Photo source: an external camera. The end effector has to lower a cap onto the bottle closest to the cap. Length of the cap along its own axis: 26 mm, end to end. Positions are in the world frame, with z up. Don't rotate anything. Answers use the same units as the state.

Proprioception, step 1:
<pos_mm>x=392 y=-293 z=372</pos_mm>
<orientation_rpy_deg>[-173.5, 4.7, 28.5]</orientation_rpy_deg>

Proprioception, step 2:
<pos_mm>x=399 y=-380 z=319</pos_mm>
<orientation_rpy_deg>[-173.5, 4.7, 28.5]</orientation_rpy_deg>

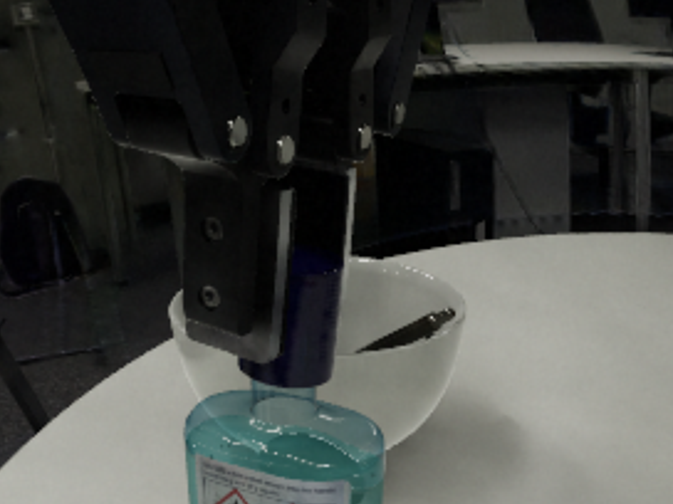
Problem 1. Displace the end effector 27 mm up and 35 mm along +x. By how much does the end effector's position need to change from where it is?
x=35 y=0 z=27
